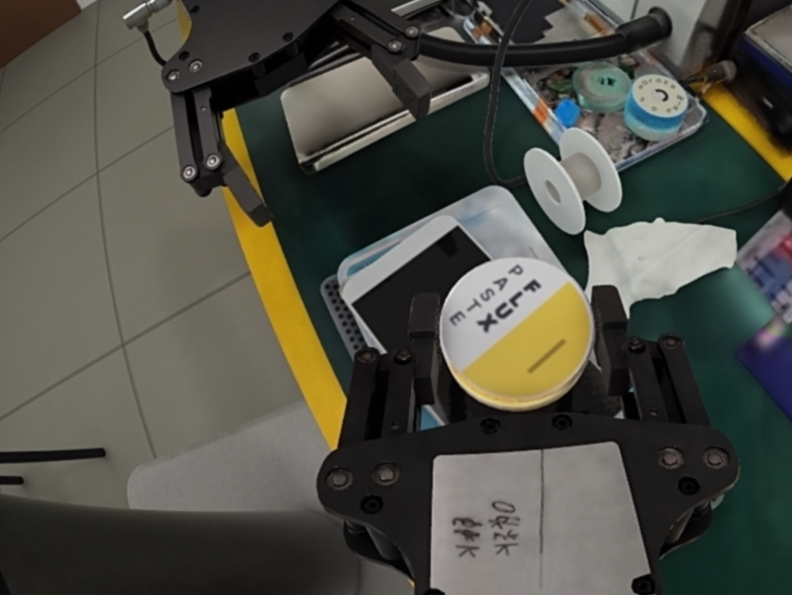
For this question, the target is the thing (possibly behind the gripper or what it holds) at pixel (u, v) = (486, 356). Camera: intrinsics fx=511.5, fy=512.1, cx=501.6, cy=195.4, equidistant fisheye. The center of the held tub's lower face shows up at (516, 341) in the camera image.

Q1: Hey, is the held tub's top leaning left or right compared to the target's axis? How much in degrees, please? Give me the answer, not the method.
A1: 1° left

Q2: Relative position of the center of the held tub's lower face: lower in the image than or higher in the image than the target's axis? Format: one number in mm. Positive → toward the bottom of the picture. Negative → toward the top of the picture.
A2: 5.9

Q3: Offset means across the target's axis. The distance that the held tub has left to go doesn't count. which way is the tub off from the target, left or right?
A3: right

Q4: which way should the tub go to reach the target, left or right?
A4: left

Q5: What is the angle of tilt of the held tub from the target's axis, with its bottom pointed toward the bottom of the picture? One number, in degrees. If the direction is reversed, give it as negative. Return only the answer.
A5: 2
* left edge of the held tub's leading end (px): (444, 340)
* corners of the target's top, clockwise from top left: (334, 289), (448, 206), (654, 417), (534, 530)
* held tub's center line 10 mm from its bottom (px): (517, 331)
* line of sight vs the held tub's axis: 18°
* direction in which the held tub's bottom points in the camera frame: [0.01, 0.56, 0.83]
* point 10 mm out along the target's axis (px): (485, 350)

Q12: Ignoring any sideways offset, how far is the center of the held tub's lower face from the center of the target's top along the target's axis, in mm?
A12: Can't tell exactly from nearly end-on: roughly 27 to 50 mm. A side view would settle it.
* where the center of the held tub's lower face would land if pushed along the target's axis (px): (513, 369)
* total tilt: 2°
